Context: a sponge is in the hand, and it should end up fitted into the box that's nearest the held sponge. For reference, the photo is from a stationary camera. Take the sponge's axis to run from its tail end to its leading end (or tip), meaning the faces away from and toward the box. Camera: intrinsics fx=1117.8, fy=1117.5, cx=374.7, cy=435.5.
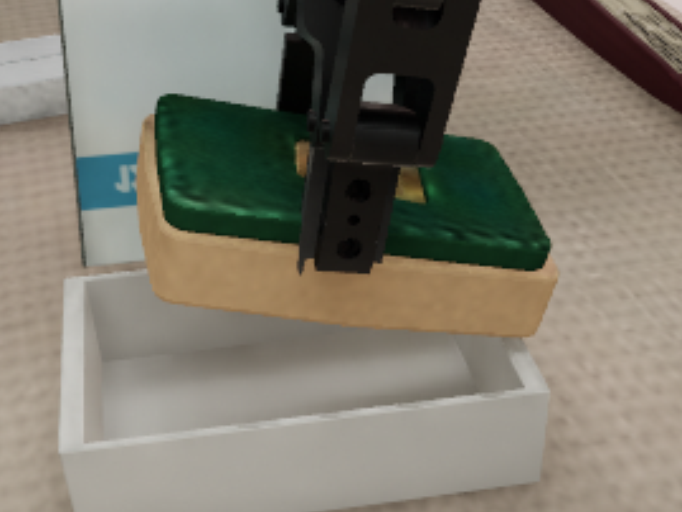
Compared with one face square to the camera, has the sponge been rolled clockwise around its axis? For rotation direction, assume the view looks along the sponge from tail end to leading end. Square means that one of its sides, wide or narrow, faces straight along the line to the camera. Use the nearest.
no

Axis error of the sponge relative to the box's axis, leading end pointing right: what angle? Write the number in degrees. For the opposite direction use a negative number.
-14

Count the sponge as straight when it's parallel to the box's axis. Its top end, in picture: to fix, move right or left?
left

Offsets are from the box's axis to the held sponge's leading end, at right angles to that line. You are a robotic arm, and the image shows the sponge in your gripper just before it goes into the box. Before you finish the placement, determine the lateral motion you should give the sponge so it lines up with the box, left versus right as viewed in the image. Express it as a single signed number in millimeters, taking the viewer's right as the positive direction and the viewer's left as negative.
-13.8 mm

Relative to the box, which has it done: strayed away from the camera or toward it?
away

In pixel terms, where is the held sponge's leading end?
(332, 259)

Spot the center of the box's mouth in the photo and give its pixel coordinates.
(290, 328)

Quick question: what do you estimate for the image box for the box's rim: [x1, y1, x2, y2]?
[82, 239, 525, 442]

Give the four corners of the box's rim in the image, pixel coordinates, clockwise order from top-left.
(87, 277), (454, 239), (525, 388), (82, 442)

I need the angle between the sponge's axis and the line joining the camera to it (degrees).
60°

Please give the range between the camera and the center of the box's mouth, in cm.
34.2 cm

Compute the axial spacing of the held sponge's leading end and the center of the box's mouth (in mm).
21.1 mm

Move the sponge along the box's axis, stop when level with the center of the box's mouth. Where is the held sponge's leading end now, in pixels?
(335, 319)
